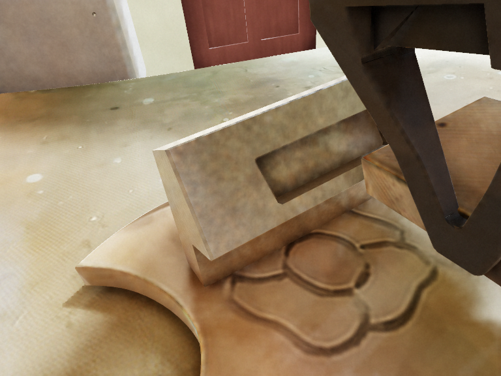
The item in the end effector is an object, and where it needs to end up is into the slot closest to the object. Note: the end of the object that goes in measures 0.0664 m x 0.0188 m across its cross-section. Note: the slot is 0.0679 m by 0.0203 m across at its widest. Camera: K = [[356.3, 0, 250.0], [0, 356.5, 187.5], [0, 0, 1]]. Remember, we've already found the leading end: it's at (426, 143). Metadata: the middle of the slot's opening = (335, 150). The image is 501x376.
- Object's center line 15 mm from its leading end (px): (463, 159)
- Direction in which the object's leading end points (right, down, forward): [-0.49, -0.47, 0.74]
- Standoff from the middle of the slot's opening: 18.5 mm
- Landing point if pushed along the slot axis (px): (389, 144)
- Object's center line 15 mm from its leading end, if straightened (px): (464, 142)
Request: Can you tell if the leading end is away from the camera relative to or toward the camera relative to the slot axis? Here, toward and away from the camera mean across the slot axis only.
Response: Away
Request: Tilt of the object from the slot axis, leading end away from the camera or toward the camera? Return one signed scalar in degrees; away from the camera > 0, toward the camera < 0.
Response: -7.4
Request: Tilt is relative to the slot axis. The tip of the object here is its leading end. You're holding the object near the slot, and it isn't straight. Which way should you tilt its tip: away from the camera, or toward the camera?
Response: away
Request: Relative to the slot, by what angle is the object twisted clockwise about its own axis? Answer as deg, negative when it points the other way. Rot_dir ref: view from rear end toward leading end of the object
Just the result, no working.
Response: -1.1
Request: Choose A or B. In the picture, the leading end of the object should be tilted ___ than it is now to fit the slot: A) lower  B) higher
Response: A
